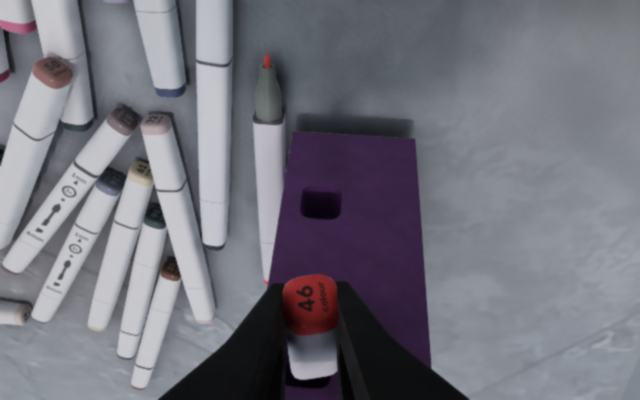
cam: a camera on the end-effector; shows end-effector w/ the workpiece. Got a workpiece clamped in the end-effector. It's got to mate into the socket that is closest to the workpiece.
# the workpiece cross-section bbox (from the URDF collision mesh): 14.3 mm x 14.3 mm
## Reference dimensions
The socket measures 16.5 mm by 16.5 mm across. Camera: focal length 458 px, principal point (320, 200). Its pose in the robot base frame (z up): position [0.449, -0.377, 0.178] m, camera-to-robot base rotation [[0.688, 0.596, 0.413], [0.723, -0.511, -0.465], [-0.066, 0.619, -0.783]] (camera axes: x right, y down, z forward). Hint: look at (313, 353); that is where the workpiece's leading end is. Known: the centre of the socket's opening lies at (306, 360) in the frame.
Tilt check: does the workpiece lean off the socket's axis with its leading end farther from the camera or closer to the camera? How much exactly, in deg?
Farther, 1 degree

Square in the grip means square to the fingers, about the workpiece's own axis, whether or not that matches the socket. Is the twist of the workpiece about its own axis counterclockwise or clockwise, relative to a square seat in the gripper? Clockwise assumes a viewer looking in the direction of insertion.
Counterclockwise

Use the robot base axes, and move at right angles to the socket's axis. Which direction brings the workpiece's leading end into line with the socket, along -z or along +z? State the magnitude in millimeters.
-z, 2 mm

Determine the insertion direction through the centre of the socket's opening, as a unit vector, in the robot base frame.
[0.68, -0.69, -0.24]

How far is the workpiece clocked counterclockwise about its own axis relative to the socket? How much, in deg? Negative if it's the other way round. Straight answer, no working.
13

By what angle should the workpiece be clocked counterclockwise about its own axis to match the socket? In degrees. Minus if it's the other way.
-13

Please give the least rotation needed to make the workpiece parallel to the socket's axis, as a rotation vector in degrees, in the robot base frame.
[-1, 0, -1]

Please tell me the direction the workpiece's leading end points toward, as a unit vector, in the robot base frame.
[0.69, -0.68, -0.25]
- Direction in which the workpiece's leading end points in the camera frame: [0.00, 0.60, 0.80]
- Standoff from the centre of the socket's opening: 14 mm
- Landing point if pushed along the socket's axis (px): (313, 368)
